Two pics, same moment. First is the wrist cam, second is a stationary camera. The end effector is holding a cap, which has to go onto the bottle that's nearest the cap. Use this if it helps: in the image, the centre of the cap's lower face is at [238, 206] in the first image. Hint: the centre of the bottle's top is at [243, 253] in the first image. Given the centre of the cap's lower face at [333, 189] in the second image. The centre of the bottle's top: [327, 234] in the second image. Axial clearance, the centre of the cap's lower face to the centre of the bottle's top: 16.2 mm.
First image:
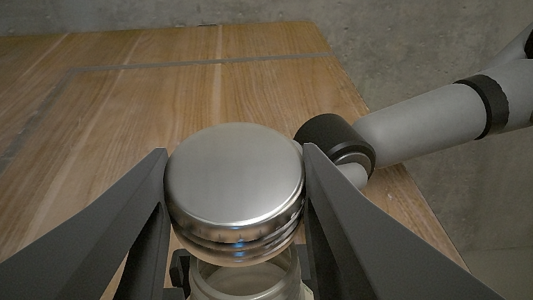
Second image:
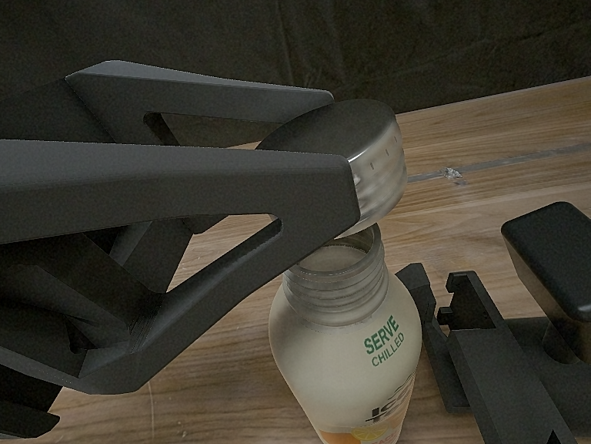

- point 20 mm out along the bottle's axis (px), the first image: [239, 205]
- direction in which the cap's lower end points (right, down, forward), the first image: [0.00, 0.70, 0.71]
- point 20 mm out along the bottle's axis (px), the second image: [318, 181]
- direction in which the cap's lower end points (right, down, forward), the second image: [0.37, 0.70, 0.61]
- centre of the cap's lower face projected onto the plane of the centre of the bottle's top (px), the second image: [338, 231]
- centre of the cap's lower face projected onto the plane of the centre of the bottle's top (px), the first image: [241, 244]
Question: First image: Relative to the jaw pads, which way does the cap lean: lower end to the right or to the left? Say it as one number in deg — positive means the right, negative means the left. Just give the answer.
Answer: 0
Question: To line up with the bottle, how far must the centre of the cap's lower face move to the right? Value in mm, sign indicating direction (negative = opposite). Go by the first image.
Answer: 0.5
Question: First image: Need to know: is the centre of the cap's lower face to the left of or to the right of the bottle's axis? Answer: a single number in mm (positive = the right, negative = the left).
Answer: -0.5
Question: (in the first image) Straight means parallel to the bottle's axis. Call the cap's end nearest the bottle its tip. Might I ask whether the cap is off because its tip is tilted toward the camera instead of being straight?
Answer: No
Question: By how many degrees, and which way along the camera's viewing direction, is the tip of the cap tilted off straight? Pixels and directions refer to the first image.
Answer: 11° away from the camera
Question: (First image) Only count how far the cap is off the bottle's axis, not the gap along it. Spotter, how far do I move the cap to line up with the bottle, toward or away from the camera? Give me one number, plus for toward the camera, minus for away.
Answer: +3.8 mm
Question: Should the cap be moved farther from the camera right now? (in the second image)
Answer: No
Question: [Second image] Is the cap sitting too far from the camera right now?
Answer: Yes
